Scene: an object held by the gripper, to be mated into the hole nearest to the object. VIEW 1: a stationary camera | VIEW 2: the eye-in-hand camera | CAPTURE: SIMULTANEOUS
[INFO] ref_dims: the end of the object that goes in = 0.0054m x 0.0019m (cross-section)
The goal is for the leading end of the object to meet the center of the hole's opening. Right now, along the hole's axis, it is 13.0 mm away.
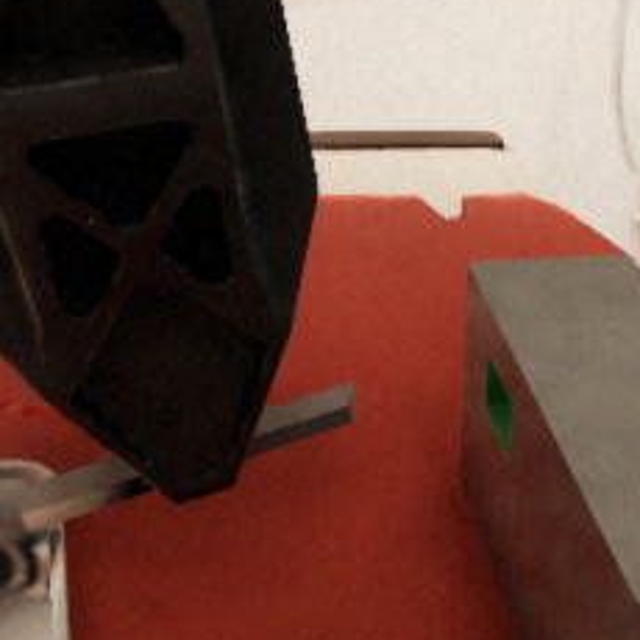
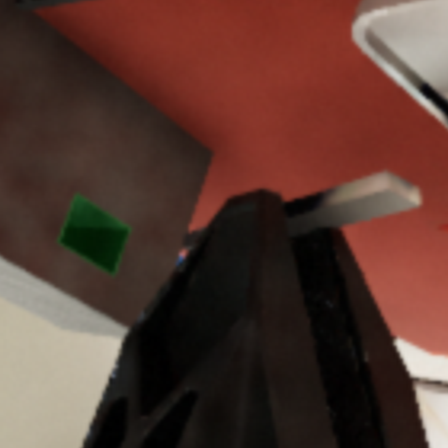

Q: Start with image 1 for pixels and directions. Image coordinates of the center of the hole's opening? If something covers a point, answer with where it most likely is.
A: (498, 404)
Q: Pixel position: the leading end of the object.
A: (360, 398)
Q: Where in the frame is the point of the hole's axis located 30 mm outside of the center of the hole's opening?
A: (177, 433)
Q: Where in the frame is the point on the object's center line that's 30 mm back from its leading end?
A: (37, 502)
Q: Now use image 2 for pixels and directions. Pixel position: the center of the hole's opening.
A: (95, 235)
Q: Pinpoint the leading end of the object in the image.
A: (191, 249)
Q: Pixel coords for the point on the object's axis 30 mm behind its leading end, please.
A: (398, 192)
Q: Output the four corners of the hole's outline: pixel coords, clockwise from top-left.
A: (77, 195), (128, 229), (112, 273), (60, 241)
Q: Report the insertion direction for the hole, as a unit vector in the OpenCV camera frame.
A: [-0.72, 0.06, 0.69]
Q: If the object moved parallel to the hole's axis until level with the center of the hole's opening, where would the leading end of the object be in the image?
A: (117, 245)
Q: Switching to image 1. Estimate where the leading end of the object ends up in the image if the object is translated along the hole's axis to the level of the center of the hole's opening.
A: (488, 387)
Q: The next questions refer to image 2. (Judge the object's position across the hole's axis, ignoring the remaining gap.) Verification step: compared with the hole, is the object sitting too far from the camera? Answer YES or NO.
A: YES
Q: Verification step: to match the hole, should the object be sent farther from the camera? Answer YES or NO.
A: NO
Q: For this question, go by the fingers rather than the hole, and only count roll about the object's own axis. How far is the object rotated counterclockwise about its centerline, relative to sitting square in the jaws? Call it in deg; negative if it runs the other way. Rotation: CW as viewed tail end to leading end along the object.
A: +6
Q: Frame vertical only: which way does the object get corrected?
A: Toward the top
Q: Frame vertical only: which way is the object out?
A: Toward the bottom
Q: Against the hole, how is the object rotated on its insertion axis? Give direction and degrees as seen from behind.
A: Anticlockwise 9°
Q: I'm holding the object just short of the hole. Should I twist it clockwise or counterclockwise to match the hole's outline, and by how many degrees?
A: Clockwise, 9 degrees.
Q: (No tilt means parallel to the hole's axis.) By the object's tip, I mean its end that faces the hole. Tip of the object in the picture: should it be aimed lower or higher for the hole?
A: higher
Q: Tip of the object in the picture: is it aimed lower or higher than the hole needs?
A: lower
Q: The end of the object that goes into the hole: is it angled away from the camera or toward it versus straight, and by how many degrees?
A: Away from the camera, 3°
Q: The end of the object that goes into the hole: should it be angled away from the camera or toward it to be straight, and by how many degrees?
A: Toward the camera, 3°
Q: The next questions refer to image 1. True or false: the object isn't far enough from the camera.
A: False
